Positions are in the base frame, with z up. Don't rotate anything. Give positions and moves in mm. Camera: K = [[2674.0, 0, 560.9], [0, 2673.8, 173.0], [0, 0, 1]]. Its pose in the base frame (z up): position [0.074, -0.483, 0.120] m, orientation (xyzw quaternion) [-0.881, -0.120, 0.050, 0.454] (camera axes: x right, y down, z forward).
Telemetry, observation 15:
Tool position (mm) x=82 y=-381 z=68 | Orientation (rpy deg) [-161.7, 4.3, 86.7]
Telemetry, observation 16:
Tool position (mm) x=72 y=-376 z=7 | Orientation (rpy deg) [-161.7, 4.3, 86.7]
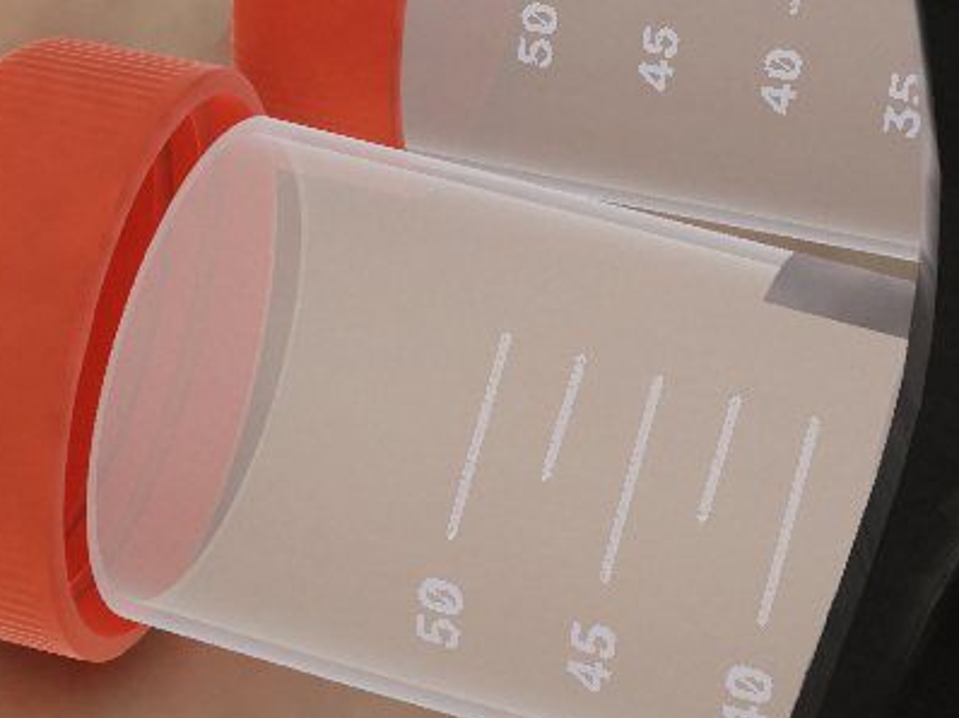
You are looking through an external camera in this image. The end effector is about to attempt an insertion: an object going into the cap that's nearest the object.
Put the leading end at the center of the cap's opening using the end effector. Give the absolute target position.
x=70 y=-376 z=7
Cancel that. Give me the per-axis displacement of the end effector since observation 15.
x=-10 y=5 z=-61
